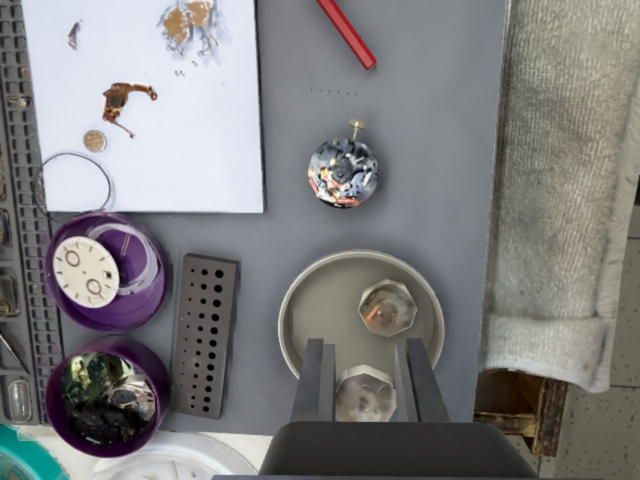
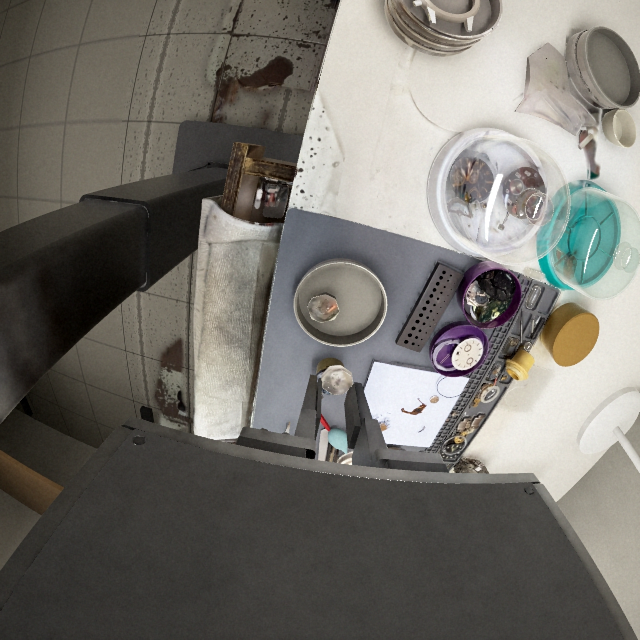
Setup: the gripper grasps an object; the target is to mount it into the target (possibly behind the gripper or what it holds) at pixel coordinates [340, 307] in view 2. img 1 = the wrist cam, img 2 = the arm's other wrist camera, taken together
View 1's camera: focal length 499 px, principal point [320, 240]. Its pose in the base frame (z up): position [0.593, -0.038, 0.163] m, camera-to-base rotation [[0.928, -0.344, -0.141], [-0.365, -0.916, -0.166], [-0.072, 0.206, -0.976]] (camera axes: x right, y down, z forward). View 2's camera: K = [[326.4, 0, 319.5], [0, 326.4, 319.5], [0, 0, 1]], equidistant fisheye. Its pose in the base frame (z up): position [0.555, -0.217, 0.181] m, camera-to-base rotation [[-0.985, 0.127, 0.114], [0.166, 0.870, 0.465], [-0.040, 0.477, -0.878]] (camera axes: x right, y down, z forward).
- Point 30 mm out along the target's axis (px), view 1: [360, 364]
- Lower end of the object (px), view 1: [364, 393]
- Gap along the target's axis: 69 mm
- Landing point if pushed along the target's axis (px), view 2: [336, 319]
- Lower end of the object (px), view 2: [336, 378]
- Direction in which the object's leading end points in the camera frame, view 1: [0.05, -0.28, 0.96]

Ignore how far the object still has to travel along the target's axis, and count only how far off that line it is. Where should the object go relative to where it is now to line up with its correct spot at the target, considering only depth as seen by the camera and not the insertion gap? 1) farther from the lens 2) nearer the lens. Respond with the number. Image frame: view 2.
2

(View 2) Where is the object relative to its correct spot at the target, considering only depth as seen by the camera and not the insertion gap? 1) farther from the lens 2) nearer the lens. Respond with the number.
1
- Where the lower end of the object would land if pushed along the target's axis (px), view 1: [361, 308]
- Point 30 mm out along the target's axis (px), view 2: [341, 328]

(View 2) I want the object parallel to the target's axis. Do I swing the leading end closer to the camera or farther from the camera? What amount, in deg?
Closer, 4°
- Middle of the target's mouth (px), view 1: [360, 332]

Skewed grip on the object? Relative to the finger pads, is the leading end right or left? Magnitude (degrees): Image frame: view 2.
Hard to tell from this view: somewhere between 11° left and 20° right. A closer look or another angle would help.
